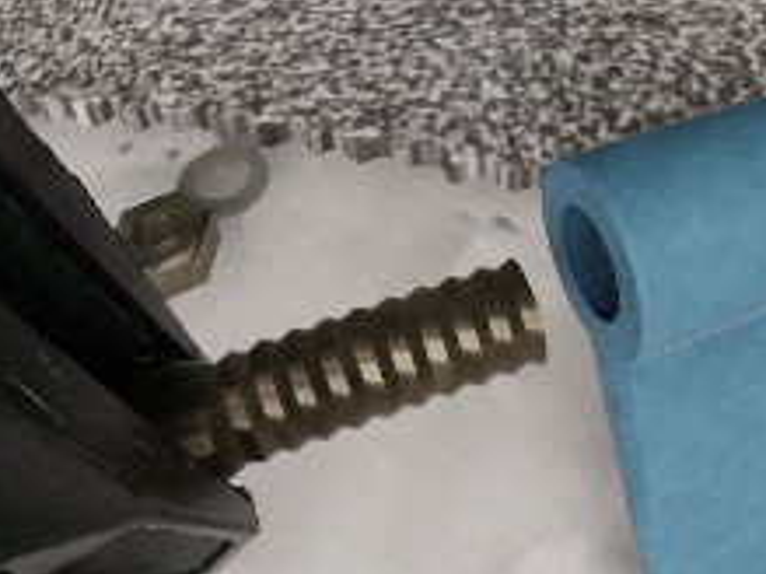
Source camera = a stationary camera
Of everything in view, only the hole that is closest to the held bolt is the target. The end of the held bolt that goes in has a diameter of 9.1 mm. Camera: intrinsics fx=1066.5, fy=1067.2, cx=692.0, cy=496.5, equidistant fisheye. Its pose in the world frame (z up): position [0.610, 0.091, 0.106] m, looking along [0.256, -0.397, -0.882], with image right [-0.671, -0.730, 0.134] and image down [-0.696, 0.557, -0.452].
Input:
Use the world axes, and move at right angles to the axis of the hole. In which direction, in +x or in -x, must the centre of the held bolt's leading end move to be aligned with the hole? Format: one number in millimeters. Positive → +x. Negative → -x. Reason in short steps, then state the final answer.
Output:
Move down in the image ≈ -1.7 mm, along [-0.81, 0.17, -0.57]
Move away from the camera ≈ 4.5 mm, along [0.55, -0.12, -0.82]
x: -1.7 × -0.81 + 4.5 × 0.55 = 3.9 mm
So: 3.9
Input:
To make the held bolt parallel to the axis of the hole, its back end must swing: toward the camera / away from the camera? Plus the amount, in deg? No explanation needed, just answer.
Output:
Toward, 3°
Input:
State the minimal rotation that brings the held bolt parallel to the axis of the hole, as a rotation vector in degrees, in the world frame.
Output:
[0, 0, 4]
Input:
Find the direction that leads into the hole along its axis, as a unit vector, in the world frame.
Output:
[-0.21, -0.98, 0.00]
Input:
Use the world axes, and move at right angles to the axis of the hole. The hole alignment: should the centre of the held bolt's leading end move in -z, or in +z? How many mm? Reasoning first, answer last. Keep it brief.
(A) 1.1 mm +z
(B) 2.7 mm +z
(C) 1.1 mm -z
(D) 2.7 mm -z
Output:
Move down in the image ≈ -1.7 mm, along [-0.81, 0.17, -0.57]
Move away from the camera ≈ 4.5 mm, along [0.55, -0.12, -0.82]
z: -1.7 × -0.57 + 4.5 × -0.82 = -2.7 mm
So: D
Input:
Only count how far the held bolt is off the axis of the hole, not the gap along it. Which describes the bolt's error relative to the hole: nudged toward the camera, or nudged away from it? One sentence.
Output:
It's nudged toward the camera.
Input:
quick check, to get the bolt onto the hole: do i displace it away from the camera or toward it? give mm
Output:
away from the camera, 4.5 mm
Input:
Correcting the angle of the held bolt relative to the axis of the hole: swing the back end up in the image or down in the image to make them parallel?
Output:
Down
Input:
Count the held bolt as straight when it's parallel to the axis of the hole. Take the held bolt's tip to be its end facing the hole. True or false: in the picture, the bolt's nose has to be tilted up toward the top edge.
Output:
True
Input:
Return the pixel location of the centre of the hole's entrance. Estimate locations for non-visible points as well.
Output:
(588, 263)
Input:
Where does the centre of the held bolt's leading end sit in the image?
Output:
(526, 312)
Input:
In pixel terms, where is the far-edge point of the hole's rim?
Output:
(570, 271)
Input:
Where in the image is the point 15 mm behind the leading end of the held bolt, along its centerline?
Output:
(329, 378)
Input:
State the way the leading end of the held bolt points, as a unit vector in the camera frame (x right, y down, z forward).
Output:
[0.89, -0.34, 0.30]
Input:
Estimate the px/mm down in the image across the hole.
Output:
12.6
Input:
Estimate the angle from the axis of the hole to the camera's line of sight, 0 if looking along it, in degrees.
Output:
71°
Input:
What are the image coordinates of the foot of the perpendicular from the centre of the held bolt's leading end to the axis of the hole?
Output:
(503, 296)
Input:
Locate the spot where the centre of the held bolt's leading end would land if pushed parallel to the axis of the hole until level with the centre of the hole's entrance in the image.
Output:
(615, 277)
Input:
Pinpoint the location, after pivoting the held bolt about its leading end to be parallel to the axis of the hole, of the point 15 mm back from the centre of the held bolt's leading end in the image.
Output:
(334, 390)
